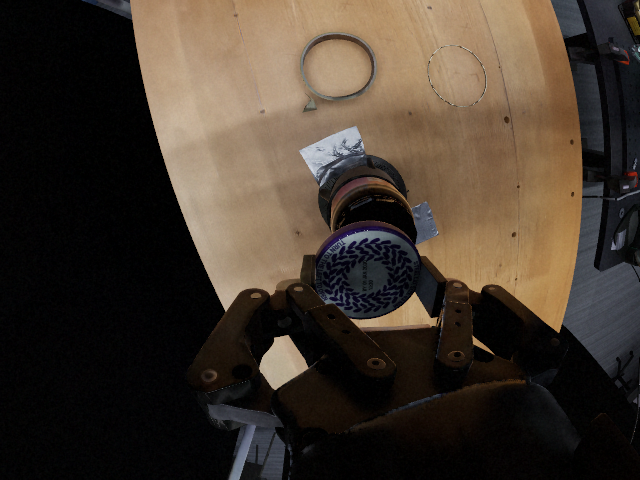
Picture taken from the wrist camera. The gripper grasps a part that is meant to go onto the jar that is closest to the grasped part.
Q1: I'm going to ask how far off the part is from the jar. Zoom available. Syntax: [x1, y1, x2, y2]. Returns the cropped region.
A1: [260, 160, 450, 350]
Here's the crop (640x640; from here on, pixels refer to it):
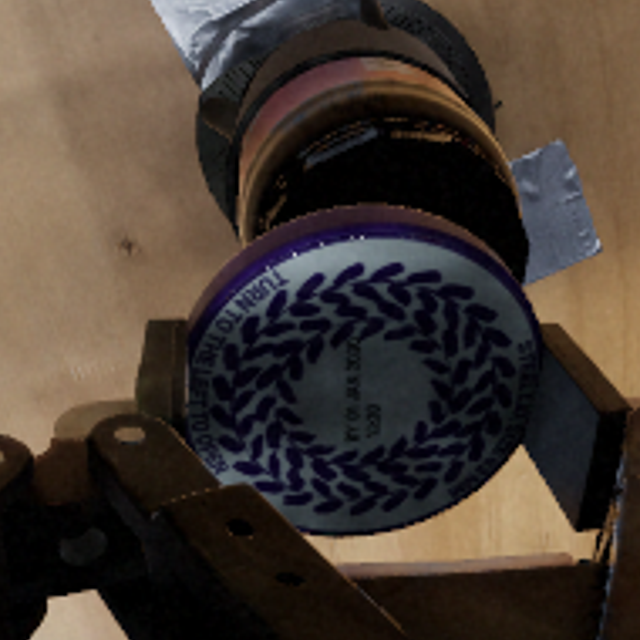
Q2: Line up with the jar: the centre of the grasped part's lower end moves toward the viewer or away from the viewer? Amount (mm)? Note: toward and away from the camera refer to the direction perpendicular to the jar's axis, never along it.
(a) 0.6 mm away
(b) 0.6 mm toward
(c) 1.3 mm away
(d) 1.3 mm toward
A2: d
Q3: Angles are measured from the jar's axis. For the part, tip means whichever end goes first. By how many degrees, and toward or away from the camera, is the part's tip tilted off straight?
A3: 6.0 degrees, toward the camera.
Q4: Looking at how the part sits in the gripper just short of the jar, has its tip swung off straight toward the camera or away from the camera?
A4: Its tip has swung 6.0° toward the camera.
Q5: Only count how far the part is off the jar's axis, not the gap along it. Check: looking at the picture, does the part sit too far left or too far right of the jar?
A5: Too far left
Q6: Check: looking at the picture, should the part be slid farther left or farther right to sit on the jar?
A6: Farther right
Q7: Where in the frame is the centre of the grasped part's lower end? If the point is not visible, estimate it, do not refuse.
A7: [357, 369]
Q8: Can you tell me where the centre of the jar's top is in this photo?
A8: [397, 269]
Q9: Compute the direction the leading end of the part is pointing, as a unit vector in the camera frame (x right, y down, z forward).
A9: [-0.01, -0.45, 0.89]
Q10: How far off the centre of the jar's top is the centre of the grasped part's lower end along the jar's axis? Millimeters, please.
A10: 36.8 mm
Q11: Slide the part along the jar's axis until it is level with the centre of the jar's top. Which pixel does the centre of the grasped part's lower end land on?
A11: [341, 291]
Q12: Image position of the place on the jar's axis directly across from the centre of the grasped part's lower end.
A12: [425, 343]
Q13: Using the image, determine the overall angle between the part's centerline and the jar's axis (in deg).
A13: 6.3 degrees
